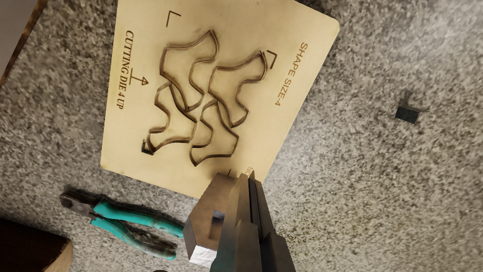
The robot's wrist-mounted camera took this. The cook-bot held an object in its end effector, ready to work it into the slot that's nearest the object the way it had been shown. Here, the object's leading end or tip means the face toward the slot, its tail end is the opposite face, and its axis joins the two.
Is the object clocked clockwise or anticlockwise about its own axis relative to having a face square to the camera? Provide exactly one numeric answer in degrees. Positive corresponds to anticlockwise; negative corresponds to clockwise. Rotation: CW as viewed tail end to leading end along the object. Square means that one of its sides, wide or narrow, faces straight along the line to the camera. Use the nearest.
10
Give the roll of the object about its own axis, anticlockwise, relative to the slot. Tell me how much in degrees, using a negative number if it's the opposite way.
-6
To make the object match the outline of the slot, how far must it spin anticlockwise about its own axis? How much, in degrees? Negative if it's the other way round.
6
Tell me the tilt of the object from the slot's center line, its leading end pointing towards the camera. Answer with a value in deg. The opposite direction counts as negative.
12
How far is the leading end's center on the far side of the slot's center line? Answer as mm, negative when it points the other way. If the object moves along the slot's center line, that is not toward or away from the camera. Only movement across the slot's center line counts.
-0.3
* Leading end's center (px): (239, 187)
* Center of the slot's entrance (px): (218, 224)
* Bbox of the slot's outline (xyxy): [207, 209, 227, 243]
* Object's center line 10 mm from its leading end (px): (247, 175)
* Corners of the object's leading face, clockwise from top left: (234, 177), (246, 183), (245, 200), (231, 192)
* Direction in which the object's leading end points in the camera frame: [-0.49, 0.86, 0.15]
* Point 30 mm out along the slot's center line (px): (232, 193)
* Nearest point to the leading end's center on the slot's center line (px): (236, 185)
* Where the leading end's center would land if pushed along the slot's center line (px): (221, 226)
